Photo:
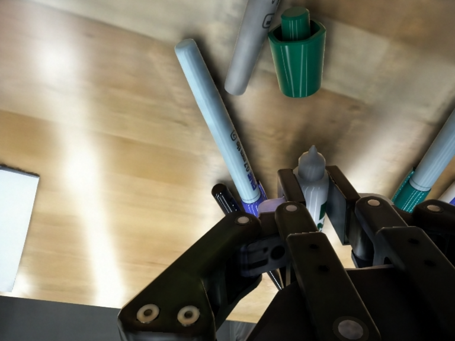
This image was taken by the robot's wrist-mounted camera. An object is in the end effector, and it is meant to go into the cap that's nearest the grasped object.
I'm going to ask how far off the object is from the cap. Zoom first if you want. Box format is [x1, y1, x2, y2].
[230, 70, 420, 260]
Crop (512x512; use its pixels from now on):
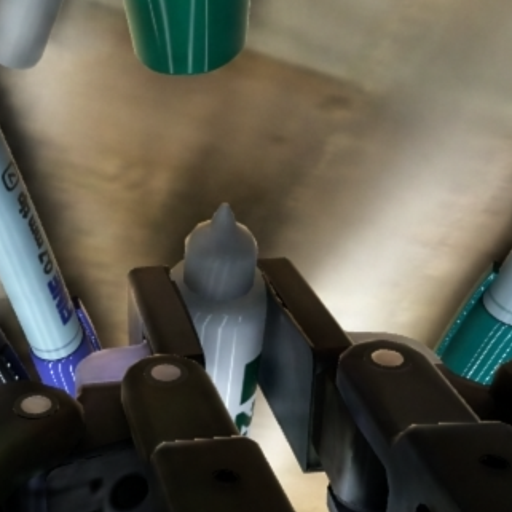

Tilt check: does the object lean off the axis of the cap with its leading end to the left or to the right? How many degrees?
right, 7°

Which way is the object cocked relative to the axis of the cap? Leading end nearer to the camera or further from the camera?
further
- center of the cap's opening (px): [189, 43]
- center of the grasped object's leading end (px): [225, 204]
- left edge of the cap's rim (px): [139, 49]
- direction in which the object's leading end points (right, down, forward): [-0.06, -0.81, -0.59]
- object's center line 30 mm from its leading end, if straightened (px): [229, 323]
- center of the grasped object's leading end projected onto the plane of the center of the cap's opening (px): [220, 50]
